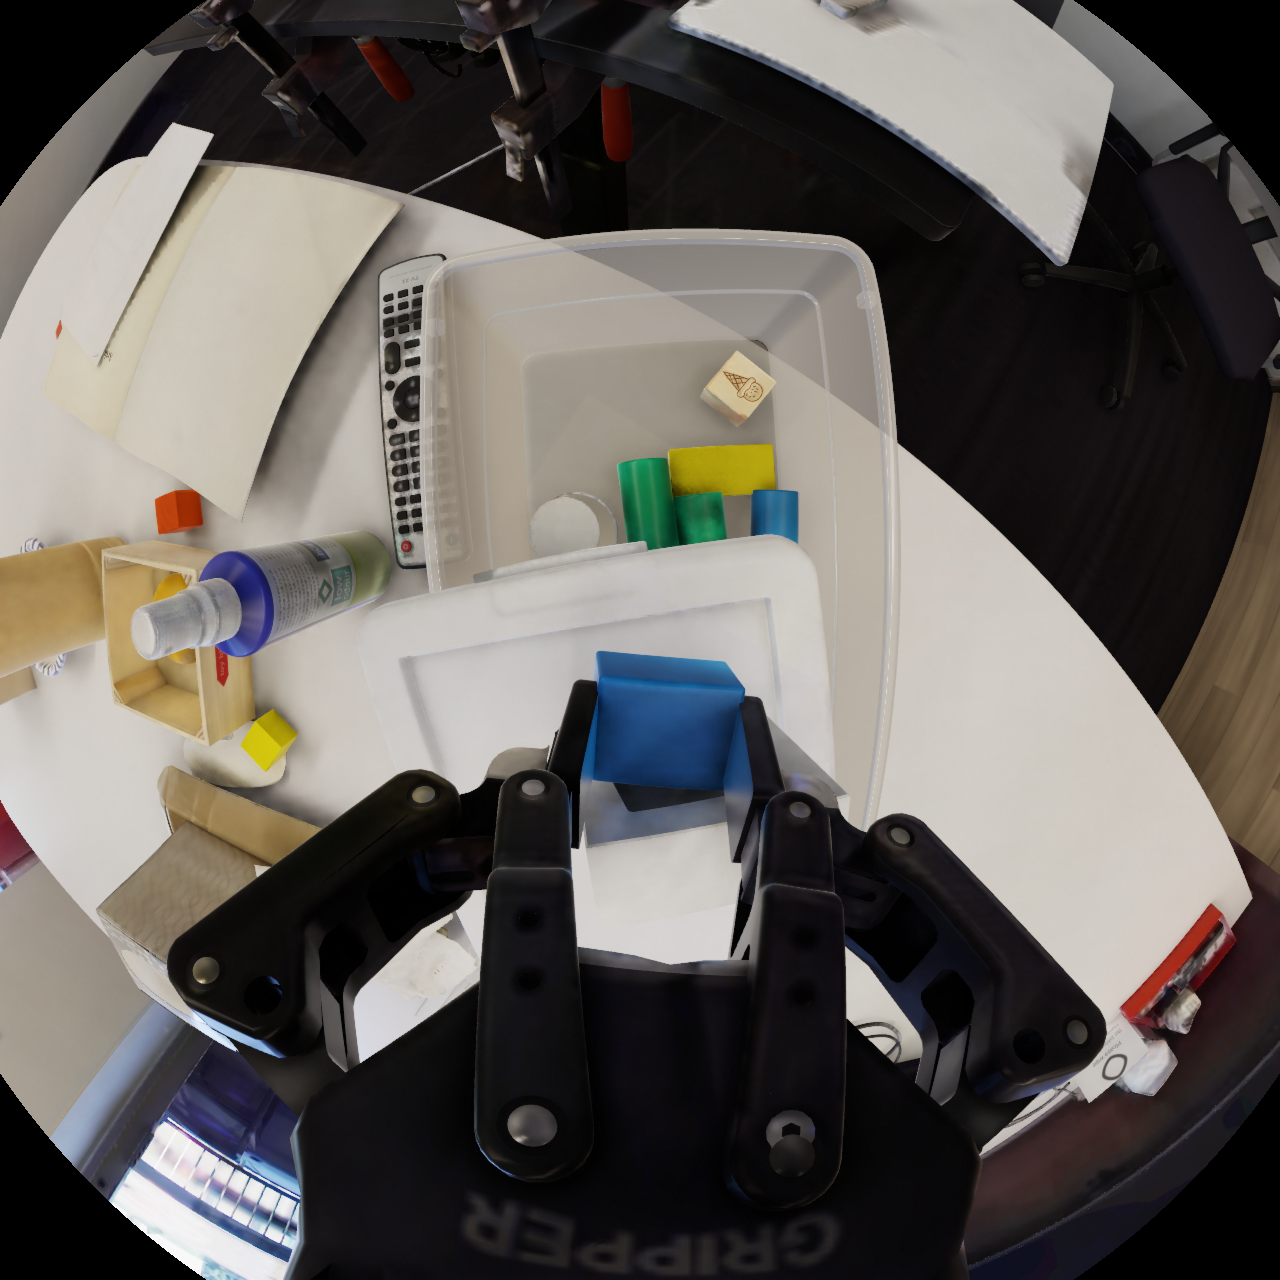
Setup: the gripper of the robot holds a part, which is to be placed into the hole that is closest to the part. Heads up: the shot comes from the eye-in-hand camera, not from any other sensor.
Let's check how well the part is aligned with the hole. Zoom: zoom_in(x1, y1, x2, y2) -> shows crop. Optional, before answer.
zoom_in(450, 540, 830, 920)
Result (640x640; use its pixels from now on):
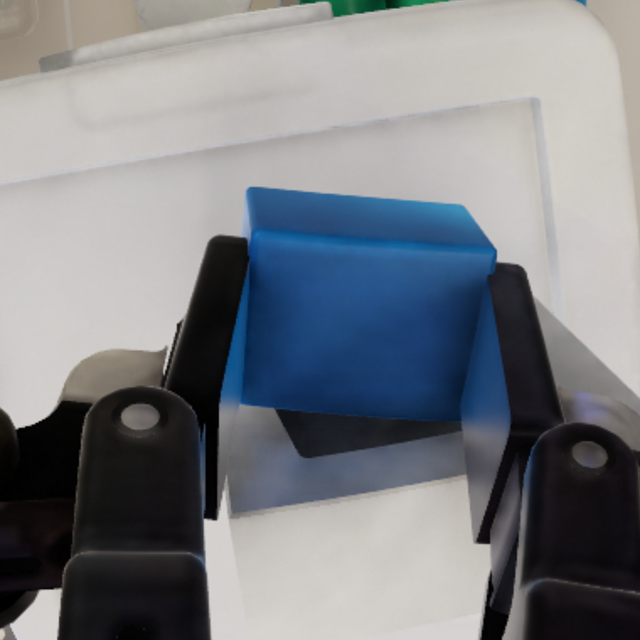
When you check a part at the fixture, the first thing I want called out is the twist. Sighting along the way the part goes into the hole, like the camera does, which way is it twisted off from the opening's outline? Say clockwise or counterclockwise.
clockwise
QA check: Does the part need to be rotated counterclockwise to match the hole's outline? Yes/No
Yes
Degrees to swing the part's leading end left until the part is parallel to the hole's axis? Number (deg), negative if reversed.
-11
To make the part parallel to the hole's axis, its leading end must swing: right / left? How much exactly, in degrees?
right, 11°
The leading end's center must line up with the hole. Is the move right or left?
right
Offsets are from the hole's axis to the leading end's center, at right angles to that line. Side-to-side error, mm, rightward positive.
-8.1 mm
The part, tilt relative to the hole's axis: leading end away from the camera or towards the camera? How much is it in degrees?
away, 5°
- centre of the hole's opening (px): (396, 412)
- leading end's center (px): (343, 387)
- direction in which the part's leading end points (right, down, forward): [-0.10, 0.94, 0.34]
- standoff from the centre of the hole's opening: 4.9 mm
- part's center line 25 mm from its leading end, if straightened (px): (330, 239)
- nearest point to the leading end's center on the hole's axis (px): (394, 385)
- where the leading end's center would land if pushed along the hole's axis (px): (345, 414)
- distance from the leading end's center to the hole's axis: 8.1 mm
